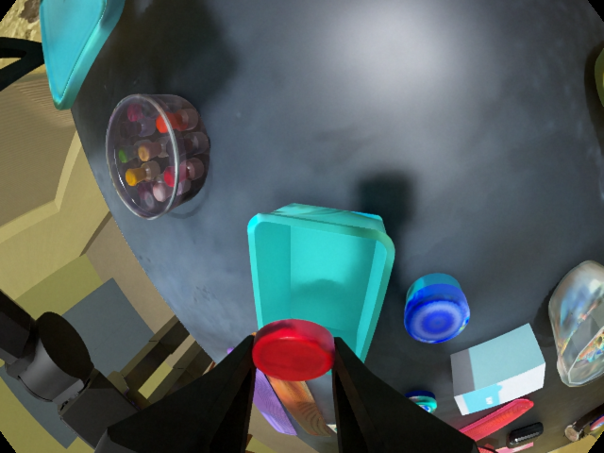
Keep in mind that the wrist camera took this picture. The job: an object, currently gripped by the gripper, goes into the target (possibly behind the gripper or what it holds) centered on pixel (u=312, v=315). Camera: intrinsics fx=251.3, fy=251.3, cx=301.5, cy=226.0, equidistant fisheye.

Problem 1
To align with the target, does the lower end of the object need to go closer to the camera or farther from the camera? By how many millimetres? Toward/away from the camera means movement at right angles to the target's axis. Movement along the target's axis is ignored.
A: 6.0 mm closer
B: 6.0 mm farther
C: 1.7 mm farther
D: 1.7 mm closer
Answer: B
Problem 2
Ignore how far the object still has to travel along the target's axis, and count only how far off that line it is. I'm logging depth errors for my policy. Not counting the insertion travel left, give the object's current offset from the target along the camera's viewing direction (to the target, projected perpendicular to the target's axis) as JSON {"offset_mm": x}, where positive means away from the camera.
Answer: {"offset_mm": -6.0}
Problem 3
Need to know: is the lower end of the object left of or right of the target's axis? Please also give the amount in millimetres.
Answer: 1.9 mm left
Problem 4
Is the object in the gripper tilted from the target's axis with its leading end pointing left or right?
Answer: left
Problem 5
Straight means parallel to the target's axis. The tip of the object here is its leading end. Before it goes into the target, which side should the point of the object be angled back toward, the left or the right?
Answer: It should be angled back toward the right.
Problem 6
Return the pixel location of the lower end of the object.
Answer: (294, 344)
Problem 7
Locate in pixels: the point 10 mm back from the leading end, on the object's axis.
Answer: (293, 363)
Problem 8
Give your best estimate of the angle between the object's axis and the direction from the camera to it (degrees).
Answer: 53
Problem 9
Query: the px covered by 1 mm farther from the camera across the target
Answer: 1.3
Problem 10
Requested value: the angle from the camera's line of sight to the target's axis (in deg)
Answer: 47
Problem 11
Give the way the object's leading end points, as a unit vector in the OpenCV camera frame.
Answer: [0.00, -0.44, 0.90]
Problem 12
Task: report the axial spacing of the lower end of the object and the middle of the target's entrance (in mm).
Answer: 26.7
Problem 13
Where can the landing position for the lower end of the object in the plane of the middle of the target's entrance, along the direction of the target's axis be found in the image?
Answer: (311, 306)
